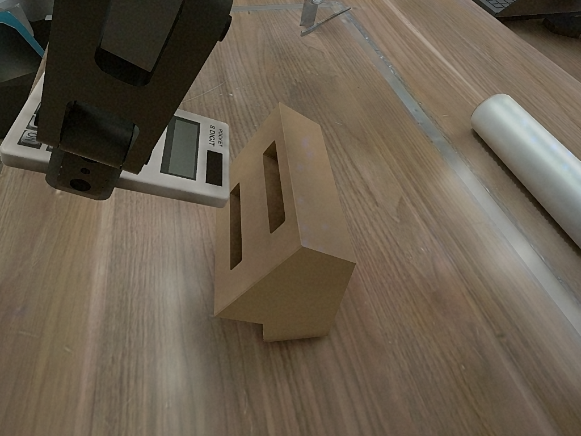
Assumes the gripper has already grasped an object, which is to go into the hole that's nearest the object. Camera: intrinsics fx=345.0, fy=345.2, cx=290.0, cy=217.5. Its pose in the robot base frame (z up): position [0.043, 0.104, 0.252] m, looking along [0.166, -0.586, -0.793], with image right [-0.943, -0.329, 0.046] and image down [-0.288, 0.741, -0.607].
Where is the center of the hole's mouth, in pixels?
(272, 183)

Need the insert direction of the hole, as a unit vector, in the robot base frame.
[-0.75, -0.36, -0.56]

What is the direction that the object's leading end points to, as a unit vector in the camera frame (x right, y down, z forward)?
[0.89, 0.19, 0.41]

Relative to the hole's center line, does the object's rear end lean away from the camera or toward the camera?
Away

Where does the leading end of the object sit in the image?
(227, 163)

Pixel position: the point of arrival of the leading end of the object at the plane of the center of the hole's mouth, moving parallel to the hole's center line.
(273, 182)

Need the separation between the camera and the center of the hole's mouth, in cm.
19.2 cm

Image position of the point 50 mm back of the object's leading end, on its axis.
(119, 135)

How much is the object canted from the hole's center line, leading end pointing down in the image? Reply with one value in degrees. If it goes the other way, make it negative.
-8

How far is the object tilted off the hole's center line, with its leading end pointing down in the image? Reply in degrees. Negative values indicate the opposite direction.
-8
